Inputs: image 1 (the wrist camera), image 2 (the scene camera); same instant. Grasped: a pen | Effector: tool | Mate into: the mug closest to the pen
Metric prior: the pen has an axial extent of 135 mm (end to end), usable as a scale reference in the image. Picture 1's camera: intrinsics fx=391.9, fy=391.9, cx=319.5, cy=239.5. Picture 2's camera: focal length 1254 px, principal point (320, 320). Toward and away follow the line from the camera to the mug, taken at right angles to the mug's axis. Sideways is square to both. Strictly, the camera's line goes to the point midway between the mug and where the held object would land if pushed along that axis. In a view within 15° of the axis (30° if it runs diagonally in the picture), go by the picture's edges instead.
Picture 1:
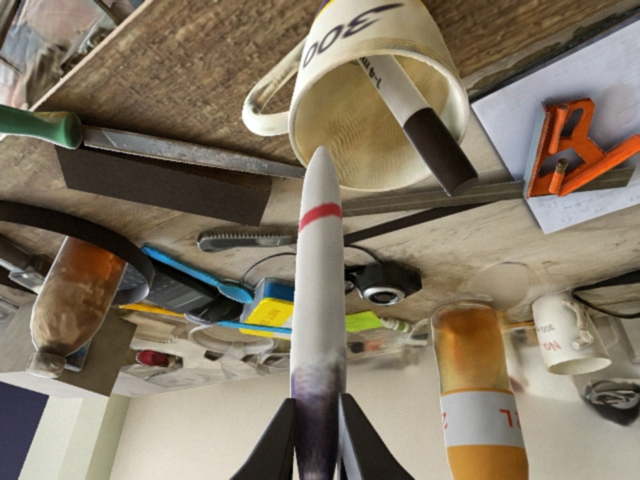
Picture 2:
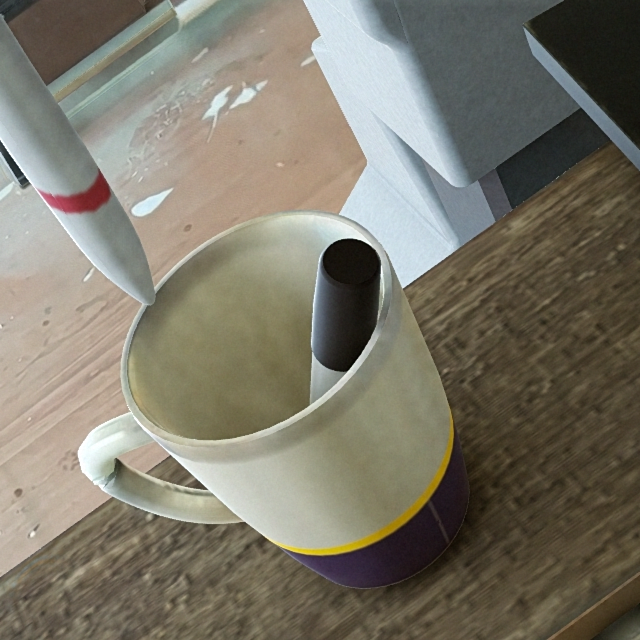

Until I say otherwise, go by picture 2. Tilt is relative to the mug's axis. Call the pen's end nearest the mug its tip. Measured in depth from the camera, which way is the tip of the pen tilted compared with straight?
Toward the camera
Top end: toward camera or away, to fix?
toward
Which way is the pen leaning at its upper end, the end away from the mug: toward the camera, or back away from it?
Back away from it
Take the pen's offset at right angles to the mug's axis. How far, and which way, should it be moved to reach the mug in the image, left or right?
19.8 mm right
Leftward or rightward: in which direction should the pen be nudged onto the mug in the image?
Rightward
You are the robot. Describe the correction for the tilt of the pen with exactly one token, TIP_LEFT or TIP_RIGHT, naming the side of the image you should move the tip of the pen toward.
TIP_RIGHT
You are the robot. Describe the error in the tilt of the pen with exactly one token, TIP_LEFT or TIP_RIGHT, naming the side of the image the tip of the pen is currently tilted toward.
TIP_LEFT
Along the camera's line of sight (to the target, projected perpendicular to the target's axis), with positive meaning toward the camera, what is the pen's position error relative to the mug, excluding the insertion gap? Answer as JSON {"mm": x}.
{"mm": -16.7}
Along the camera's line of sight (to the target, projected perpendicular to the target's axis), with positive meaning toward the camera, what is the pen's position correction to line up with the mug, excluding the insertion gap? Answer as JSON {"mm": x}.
{"mm": 16.7}
